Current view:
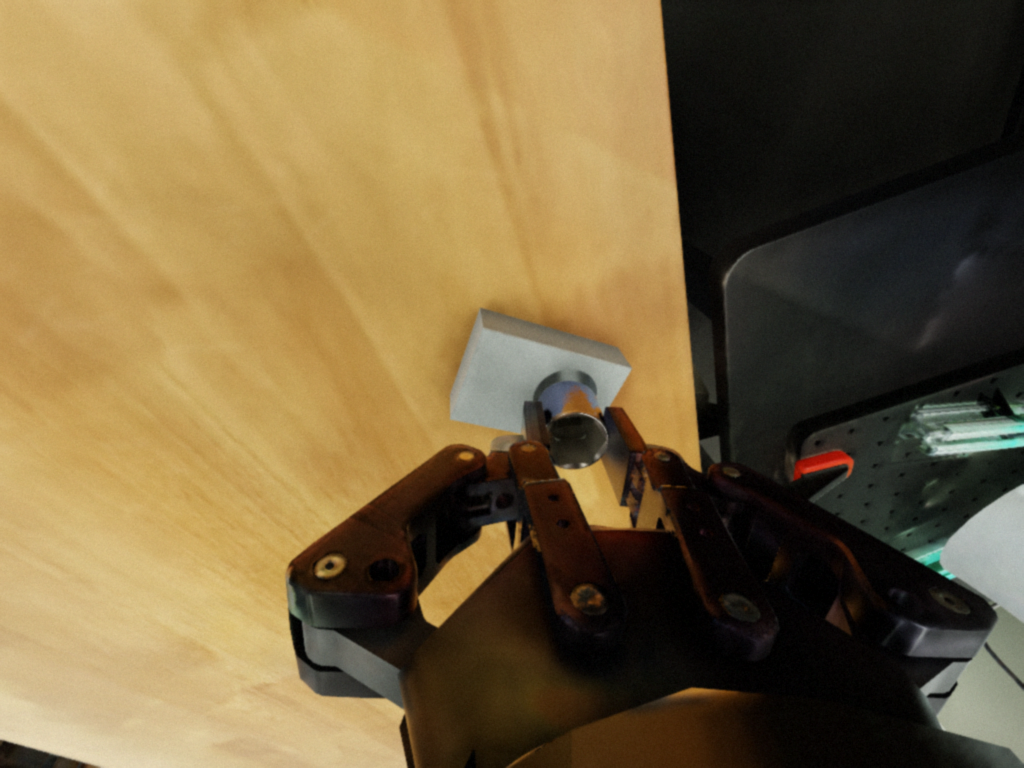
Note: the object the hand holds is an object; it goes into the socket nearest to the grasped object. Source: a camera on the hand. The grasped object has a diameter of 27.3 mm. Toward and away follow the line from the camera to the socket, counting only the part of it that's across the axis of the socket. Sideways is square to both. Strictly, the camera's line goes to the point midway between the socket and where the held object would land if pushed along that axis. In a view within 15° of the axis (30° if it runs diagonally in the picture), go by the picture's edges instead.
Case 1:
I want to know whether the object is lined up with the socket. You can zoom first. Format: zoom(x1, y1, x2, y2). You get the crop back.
zoom(470, 330, 630, 490)
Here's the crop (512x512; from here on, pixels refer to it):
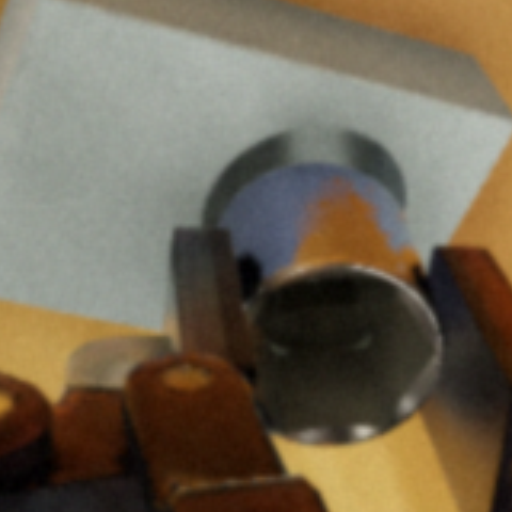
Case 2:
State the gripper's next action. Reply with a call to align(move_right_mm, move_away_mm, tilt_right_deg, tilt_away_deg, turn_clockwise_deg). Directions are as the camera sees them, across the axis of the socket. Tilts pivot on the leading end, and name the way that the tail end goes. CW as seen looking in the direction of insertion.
align(0.8, 1.7, 5, 10, 0)
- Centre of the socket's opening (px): (304, 214)
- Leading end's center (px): (309, 243)
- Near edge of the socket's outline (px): (273, 135)
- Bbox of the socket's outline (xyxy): [202, 126, 406, 295]
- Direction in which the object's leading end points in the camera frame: [0.01, -0.46, 0.89]
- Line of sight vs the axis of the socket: 39°
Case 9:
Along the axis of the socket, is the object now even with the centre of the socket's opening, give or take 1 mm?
No
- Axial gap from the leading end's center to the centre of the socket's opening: 8.5 mm
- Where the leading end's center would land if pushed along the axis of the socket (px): (295, 208)
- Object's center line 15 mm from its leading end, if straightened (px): (336, 313)
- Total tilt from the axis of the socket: 11°
